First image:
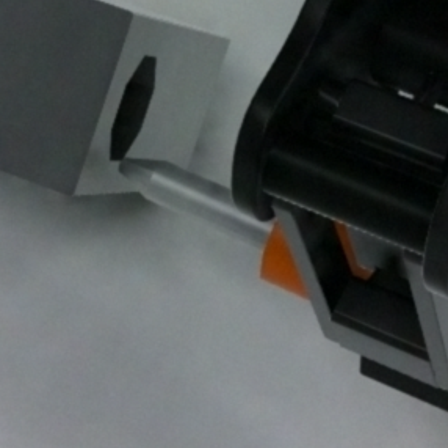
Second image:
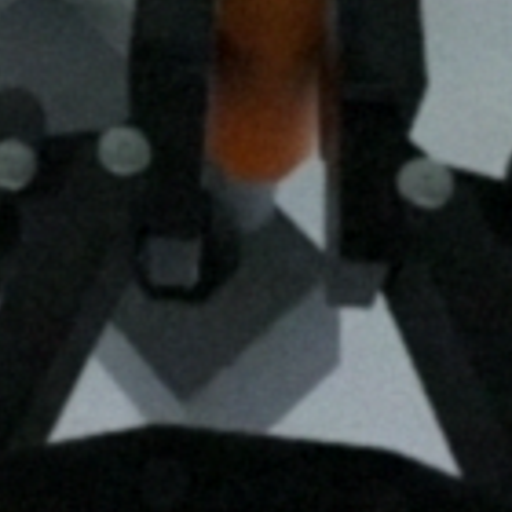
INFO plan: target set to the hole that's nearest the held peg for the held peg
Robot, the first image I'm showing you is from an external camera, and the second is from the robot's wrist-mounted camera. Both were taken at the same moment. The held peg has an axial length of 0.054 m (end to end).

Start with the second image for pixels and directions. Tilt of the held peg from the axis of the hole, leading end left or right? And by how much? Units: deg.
5 deg left
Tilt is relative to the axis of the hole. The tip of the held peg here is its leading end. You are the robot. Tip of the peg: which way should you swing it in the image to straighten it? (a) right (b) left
a
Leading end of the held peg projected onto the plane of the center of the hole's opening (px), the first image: (107, 158)
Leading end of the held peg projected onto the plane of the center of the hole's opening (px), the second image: (248, 232)
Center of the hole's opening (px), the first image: (133, 108)
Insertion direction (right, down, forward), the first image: [-0.91, -0.33, 0.27]
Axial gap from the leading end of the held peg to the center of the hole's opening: 2 mm
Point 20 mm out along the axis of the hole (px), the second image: (165, 172)
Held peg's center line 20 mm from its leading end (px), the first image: (243, 218)
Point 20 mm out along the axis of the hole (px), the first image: (258, 153)
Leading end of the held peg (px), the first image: (120, 163)
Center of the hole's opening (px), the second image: (179, 242)
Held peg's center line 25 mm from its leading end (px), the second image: (256, 134)
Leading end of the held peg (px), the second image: (247, 225)
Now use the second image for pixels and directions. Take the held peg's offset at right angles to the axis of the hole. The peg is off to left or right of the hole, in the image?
Right
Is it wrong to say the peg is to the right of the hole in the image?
No
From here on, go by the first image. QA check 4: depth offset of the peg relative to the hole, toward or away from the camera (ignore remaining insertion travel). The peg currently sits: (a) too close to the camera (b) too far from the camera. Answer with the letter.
a
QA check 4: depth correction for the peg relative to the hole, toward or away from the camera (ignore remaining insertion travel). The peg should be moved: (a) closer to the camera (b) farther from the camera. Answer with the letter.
b
